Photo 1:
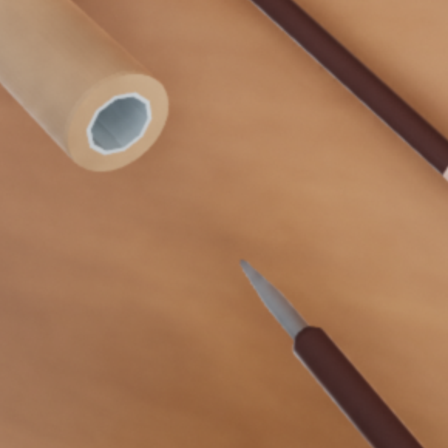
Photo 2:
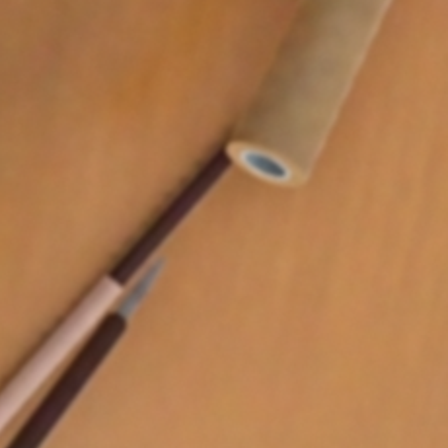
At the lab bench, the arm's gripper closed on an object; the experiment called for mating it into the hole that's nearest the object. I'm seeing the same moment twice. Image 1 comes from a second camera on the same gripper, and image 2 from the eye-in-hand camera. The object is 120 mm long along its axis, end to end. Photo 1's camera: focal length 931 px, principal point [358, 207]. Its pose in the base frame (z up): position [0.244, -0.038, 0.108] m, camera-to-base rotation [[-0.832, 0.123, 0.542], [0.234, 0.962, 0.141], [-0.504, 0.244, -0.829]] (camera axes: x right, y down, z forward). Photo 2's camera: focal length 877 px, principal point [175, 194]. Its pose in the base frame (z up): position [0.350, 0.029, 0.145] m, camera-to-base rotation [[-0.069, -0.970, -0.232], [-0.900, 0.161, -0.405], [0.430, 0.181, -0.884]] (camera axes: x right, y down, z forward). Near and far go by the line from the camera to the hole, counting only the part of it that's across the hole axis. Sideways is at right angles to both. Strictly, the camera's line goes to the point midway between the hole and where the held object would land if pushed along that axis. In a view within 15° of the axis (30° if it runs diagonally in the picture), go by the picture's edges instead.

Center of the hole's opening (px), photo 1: [120, 124]
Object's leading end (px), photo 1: [240, 259]
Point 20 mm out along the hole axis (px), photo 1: [225, 228]
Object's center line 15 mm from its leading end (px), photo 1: [326, 361]
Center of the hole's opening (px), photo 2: [265, 165]
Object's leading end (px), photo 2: [165, 256]
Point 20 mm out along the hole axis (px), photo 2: [209, 281]
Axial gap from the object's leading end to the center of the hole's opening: 19.3 mm
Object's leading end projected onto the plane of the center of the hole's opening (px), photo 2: [220, 146]
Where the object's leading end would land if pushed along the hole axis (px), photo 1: [142, 162]

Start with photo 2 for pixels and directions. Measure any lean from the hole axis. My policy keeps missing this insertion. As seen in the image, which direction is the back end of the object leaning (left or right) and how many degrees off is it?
Left, 10 degrees

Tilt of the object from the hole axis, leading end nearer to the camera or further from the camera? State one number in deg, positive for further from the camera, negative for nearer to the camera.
1

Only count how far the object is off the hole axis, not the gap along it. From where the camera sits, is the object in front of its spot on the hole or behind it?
behind

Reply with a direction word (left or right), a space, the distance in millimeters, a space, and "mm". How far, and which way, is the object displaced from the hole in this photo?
left 7.4 mm

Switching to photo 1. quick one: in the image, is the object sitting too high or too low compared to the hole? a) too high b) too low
b

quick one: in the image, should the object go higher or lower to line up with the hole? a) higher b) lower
a
